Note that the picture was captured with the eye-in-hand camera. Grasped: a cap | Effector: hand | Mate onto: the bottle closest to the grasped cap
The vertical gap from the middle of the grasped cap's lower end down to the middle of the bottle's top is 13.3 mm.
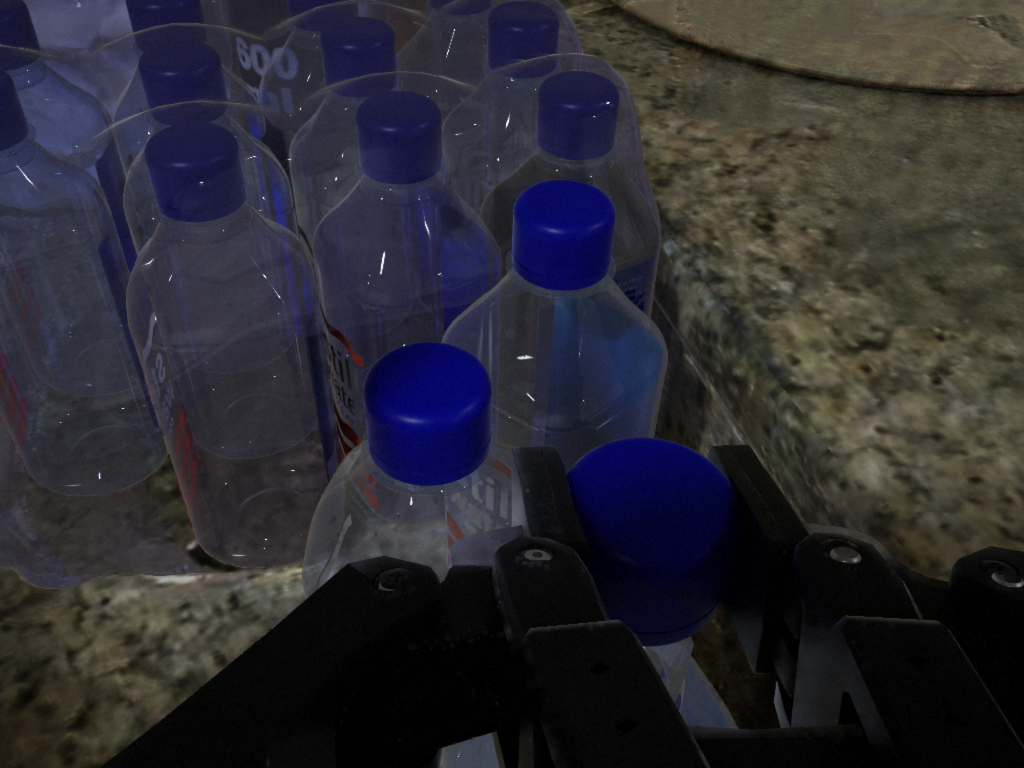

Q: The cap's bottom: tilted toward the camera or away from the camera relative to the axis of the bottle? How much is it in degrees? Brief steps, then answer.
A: Bottom at [637, 572]
20 mm back along its center line: [652, 496]
If it were straight, that would be at [651, 496]
The difference has a component of 0.2 px toward the camera
At about 4.79 px/mm, that's 0.2 / 4.79 = 0.0 mm
Its top leans asin(0.0 / 20) = 0° that way
Answer: 0°

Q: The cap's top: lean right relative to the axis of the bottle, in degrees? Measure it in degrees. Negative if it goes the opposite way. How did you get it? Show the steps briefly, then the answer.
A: Bottom at [637, 572]
20 mm back along its center line: [652, 496]
If it were straight, that would be at [651, 496]
The difference has a component of 0.6 px right
At about 6.46 px/mm, that's 0.6 / 6.46 = 0.1 mm
Its top leans asin(0.1 / 20) = 0° that way
Answer: 0

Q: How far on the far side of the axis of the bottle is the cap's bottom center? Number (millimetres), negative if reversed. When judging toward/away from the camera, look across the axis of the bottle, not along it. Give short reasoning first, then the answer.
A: Bottom at [637, 572], bottle at [625, 631]
Gap along the axis ≈ 13.3 mm
Pushed straight on, it lands at [628, 616]
Its miss has a component of 15.5 px away from the camera
Scale that way ≈ 4.73 px/mm
Offset = 15.5 / 4.73 = 3.3 mm
Answer: 3.3

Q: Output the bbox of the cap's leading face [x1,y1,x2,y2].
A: [552, 506, 722, 647]

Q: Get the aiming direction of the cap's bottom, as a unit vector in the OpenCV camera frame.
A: [-0.03, 0.73, 0.68]

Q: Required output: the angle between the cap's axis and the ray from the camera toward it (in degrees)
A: 37°

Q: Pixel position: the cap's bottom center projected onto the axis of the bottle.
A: [634, 587]
